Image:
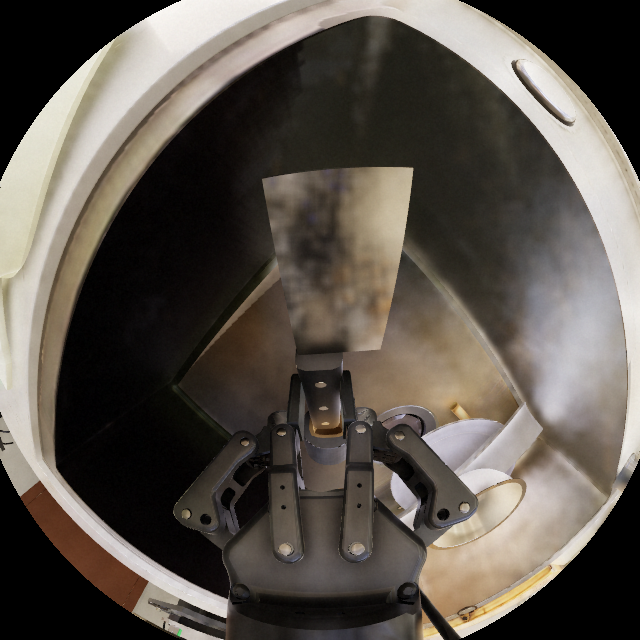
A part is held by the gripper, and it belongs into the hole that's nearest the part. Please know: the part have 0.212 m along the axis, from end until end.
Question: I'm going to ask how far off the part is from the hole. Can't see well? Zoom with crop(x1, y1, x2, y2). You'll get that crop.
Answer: crop(280, 320, 420, 460)
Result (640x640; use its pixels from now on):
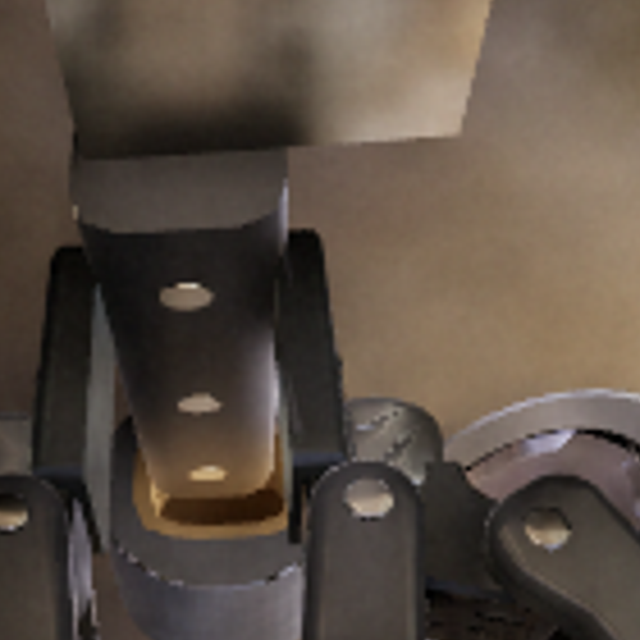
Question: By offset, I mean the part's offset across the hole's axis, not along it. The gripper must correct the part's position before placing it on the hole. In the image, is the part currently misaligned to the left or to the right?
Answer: To the left
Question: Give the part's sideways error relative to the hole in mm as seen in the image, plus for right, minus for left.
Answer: -1.8 mm
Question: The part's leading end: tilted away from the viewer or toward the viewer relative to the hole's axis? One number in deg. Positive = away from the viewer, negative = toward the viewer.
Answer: 14
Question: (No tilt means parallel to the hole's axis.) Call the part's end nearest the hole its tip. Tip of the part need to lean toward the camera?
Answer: Yes
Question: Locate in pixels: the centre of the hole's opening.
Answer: [220, 478]
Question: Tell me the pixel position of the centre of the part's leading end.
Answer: [209, 452]
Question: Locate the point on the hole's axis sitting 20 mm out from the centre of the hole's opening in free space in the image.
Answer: [217, 428]
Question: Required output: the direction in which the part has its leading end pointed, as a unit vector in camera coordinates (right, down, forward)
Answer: [0.06, 0.66, 0.75]
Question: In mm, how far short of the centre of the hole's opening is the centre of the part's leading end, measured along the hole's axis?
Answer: 4.6 mm
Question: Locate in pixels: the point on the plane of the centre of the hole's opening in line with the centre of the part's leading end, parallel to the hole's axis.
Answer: [210, 463]
